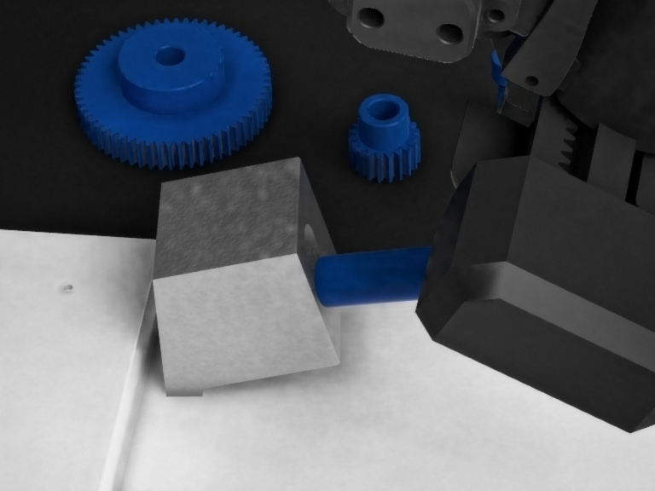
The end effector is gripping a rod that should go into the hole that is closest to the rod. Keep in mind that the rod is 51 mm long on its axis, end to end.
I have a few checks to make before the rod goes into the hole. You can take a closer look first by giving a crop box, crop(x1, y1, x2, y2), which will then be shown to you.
crop(270, 130, 500, 360)
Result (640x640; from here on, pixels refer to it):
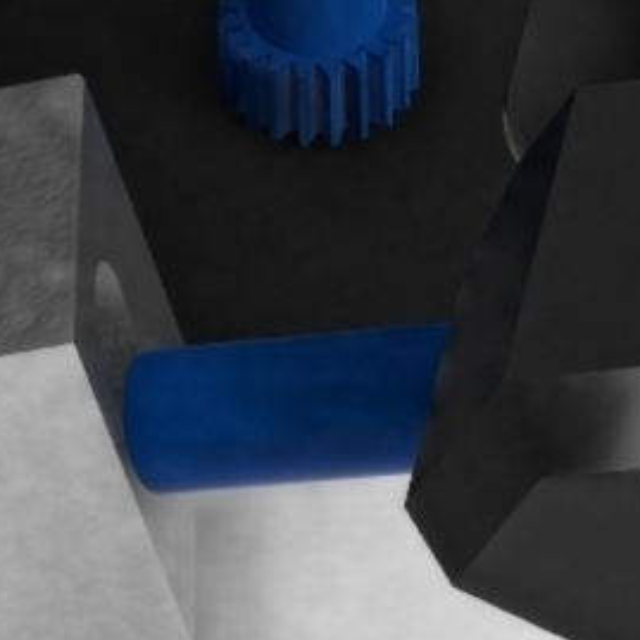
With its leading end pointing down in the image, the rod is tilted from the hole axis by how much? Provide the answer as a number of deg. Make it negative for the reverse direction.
-4.9
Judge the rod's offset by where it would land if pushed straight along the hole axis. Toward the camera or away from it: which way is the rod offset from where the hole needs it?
Toward
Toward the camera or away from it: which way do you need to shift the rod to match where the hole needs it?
Away
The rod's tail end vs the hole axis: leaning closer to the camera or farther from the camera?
closer
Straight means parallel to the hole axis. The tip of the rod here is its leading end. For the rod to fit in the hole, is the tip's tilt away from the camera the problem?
Yes
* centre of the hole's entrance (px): (119, 347)
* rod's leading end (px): (145, 423)
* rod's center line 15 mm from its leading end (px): (286, 410)
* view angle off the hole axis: 78.3°
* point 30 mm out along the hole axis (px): (414, 293)
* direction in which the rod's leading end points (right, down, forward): [-0.92, 0.08, 0.38]
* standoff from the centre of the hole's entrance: 1.6 mm
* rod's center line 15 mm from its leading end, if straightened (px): (293, 396)
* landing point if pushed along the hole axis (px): (129, 425)
